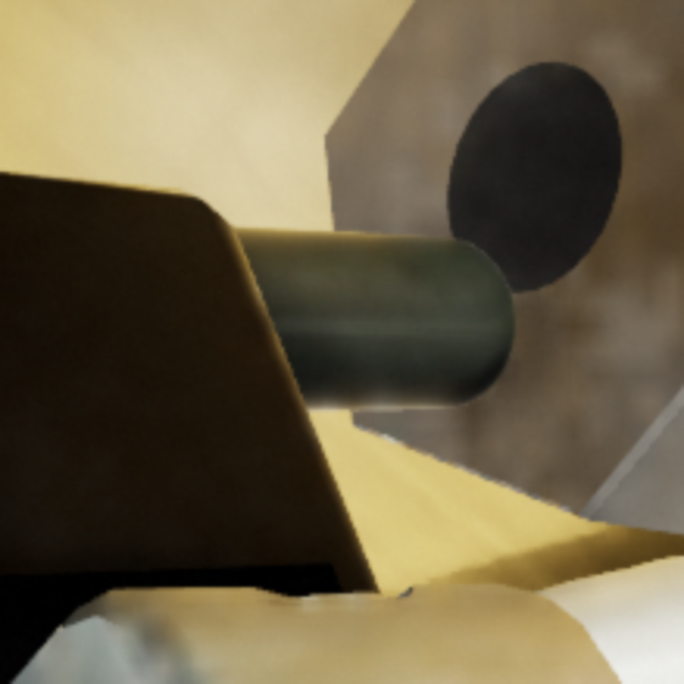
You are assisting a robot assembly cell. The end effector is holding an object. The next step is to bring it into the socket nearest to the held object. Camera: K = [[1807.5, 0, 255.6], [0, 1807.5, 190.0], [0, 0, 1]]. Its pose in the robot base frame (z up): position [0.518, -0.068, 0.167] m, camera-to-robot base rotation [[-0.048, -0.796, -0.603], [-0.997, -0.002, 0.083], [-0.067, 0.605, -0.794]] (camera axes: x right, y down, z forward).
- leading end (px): (479, 323)
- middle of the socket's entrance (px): (530, 176)
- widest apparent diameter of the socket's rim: 237 px
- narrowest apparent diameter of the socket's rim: 166 px
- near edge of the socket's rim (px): (616, 195)
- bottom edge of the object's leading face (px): (468, 398)
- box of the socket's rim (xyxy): [447, 61, 622, 291]
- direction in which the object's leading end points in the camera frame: [0.83, 0.05, 0.56]
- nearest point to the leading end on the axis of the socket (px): (490, 164)
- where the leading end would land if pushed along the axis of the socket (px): (520, 332)
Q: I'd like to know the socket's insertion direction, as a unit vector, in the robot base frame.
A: [-0.56, -0.73, -0.40]
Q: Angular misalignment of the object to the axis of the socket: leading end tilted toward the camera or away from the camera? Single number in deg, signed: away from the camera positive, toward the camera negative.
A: -1.5
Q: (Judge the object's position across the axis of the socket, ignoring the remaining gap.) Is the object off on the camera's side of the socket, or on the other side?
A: the camera's side
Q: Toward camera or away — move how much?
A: 2.6 mm away from the camera.
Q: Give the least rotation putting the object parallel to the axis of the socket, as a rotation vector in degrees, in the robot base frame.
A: [-2, 5, -7]
